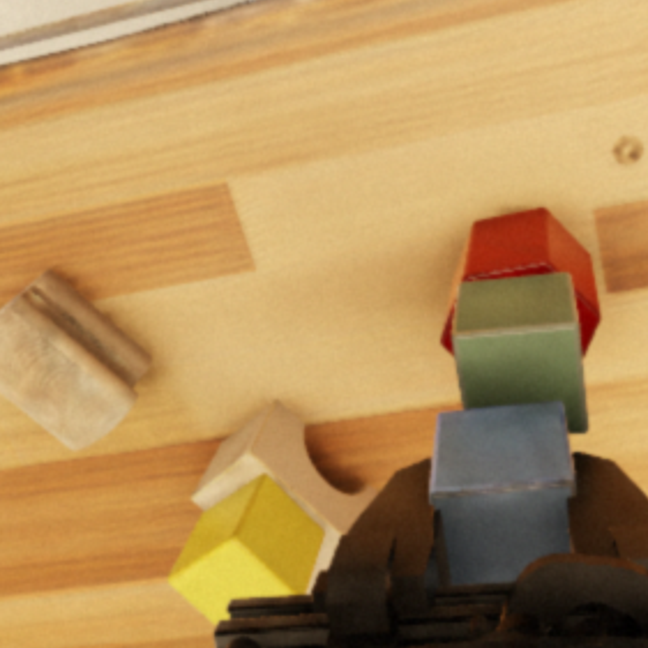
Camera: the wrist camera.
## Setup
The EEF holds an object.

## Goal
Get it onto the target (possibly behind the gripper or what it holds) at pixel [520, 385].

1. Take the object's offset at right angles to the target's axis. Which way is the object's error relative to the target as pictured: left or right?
Left
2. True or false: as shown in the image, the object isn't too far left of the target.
False
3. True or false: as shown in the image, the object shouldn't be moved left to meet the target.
True
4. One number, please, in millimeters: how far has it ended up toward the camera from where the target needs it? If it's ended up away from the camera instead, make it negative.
-17.7 mm
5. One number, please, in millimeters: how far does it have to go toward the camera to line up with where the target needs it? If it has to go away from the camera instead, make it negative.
+17.7 mm
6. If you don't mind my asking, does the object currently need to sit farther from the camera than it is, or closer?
closer
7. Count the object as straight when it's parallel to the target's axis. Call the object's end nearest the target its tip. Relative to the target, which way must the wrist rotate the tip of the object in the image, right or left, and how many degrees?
Right, 5 degrees
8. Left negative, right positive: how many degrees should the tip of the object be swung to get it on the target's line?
5°
